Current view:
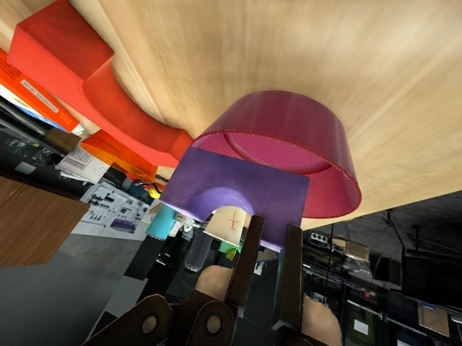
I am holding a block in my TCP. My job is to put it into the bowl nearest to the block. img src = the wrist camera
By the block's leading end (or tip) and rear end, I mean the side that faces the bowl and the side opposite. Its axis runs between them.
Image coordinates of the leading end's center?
(245, 173)
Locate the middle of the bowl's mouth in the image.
(261, 186)
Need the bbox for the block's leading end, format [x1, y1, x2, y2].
[188, 144, 311, 198]
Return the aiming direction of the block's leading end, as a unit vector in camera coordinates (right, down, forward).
[0.35, -0.85, 0.38]
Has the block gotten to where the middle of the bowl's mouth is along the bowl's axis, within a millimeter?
yes
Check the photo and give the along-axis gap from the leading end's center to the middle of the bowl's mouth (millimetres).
0.8 mm
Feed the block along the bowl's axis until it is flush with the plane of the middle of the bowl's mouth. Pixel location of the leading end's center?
(245, 172)
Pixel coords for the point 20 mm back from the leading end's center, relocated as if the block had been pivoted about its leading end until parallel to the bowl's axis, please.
(234, 199)
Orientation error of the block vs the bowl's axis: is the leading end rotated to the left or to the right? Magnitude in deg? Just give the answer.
left, 1 degree
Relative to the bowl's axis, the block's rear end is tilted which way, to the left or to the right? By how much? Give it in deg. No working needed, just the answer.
right, 1 degree
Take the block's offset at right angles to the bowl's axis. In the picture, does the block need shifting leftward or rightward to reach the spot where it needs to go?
It needs shifting rightward.
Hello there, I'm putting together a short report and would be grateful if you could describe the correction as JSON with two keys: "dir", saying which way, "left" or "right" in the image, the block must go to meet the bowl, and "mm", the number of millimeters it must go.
{"dir": "right", "mm": 14.1}
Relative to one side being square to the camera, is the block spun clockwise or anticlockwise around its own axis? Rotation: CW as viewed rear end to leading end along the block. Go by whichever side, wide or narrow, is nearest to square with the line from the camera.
anticlockwise
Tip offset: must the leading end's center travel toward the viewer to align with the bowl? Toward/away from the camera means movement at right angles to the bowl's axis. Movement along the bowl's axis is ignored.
no
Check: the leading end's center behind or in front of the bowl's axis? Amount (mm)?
in front, 14.8 mm
